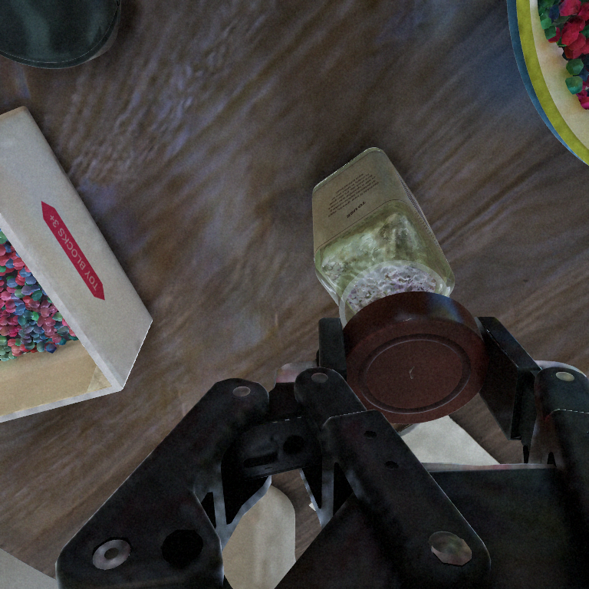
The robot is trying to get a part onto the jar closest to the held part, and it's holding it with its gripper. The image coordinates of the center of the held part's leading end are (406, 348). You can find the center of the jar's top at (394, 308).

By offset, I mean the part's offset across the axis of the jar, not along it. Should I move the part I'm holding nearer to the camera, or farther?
I should move it nearer.
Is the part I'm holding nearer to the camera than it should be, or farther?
It's farther than it should be.
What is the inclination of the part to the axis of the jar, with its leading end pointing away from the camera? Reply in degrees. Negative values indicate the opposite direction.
-4
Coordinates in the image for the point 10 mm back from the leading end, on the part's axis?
(412, 370)
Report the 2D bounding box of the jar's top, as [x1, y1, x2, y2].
[339, 260, 449, 351]
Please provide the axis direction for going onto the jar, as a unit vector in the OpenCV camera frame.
[0.01, -0.53, 0.85]
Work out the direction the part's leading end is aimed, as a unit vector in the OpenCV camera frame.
[0.01, -0.60, 0.80]
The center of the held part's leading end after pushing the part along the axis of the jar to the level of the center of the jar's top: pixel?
(397, 312)
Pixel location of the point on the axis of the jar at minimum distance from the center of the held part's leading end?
(403, 343)
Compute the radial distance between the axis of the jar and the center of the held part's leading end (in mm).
2.0 mm
